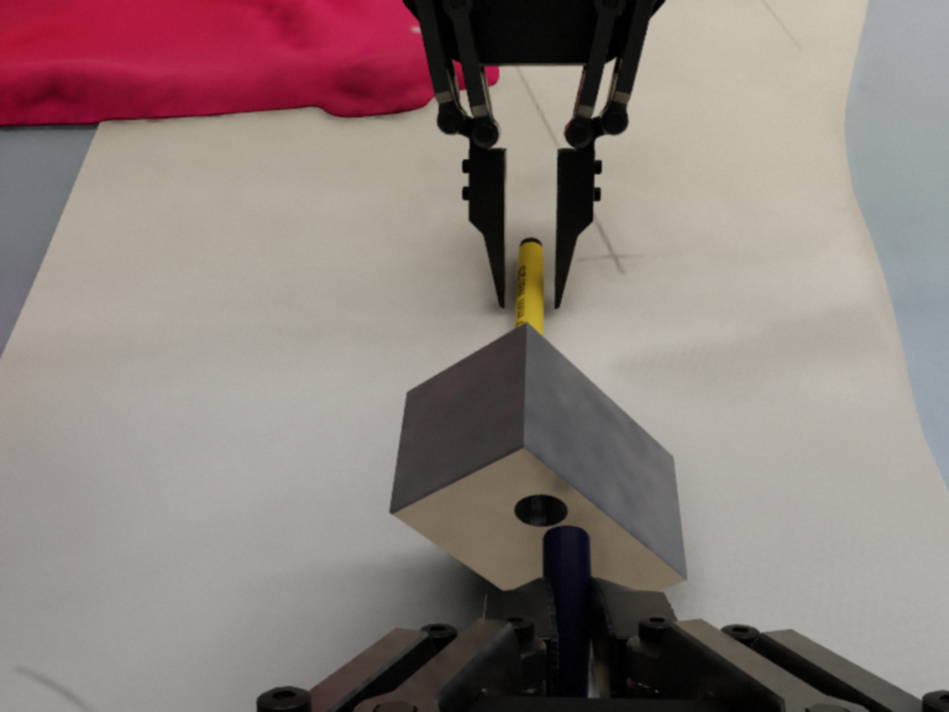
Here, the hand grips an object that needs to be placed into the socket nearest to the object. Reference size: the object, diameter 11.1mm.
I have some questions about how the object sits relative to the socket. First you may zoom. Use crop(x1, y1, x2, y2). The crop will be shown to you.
crop(440, 360, 760, 680)
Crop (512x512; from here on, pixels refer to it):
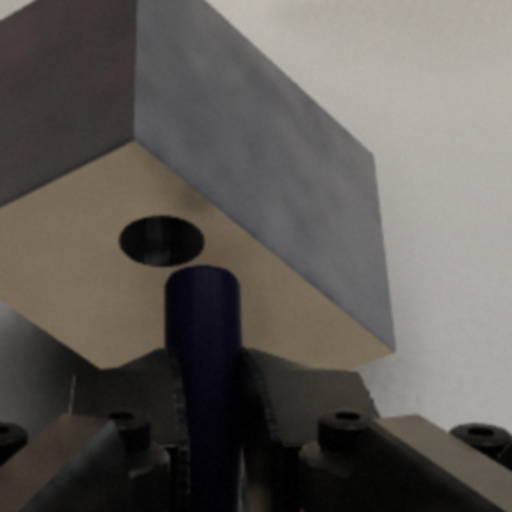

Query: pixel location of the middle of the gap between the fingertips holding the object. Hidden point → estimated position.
(203, 365)

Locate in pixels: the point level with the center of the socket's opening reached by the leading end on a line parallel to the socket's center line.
(201, 227)

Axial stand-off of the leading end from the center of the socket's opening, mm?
9.7 mm

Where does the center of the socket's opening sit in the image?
(161, 241)

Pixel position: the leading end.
(202, 281)

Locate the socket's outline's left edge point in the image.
(118, 241)

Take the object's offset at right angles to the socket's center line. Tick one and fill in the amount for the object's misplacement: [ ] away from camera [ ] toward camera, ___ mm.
Toward camera, 3.7 mm

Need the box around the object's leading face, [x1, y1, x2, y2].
[164, 263, 240, 297]

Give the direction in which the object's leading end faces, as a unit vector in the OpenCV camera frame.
[0.04, -0.80, 0.60]

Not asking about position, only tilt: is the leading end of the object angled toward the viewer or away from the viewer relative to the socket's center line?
toward

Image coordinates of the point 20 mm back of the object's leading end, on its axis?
(204, 412)
